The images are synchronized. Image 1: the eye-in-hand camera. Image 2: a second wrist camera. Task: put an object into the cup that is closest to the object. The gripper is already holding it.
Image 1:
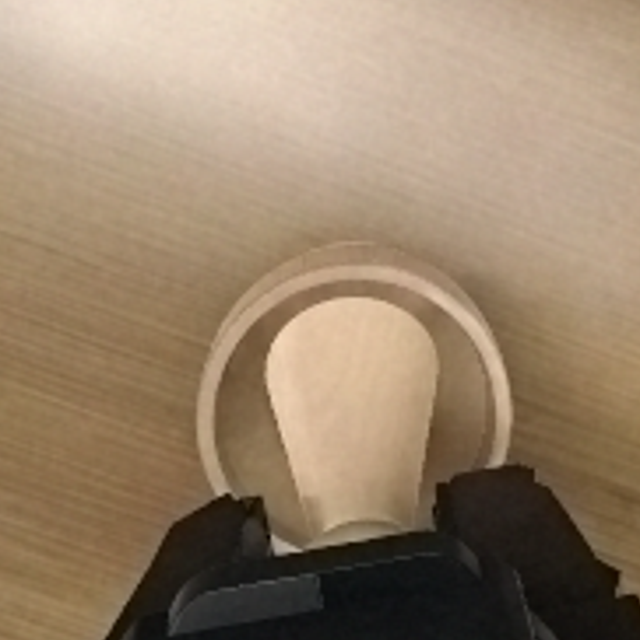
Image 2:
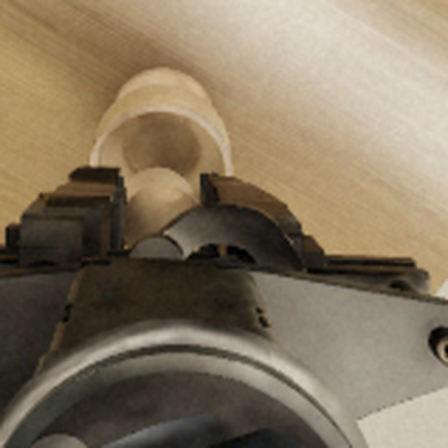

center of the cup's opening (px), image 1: (355, 418)
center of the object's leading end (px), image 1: (352, 369)
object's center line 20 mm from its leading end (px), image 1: (357, 453)
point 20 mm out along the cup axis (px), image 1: (357, 451)
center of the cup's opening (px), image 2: (160, 172)
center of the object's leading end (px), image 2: (157, 207)
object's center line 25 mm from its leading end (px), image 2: (159, 214)
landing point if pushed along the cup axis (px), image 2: (157, 197)
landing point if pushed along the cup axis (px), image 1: (351, 360)
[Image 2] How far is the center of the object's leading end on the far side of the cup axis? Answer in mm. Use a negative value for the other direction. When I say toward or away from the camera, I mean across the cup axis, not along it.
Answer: 8.8
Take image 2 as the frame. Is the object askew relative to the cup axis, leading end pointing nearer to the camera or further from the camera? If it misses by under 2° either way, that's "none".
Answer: further
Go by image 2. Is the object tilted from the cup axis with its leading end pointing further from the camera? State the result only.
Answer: yes
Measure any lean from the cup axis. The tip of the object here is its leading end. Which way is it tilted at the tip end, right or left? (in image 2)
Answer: left
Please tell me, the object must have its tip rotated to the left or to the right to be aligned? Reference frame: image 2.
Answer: To the right.
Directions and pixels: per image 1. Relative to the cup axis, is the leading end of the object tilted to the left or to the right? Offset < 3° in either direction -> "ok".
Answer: ok
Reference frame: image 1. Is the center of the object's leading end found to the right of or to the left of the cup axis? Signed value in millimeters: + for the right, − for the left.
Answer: -0.6
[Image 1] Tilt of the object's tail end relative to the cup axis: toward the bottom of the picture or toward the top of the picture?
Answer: down
